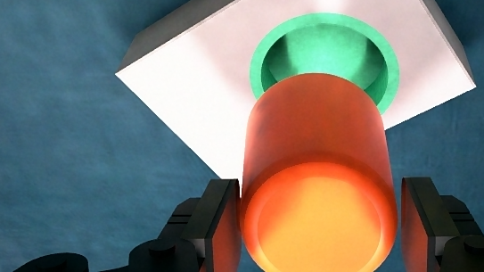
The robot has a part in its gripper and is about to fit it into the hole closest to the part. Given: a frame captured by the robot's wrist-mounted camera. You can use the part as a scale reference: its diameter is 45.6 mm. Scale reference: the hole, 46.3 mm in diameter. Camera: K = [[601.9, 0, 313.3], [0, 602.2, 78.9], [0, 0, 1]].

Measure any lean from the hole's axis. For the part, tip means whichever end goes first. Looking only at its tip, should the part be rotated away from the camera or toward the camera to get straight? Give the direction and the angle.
Toward the camera, 15°
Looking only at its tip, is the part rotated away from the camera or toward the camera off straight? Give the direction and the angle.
Away from the camera, 15°
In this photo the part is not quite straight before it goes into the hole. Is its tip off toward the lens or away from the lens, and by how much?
Away from the lens, 15°
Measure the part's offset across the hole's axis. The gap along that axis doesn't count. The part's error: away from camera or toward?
Away from the camera.
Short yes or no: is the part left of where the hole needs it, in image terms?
Yes
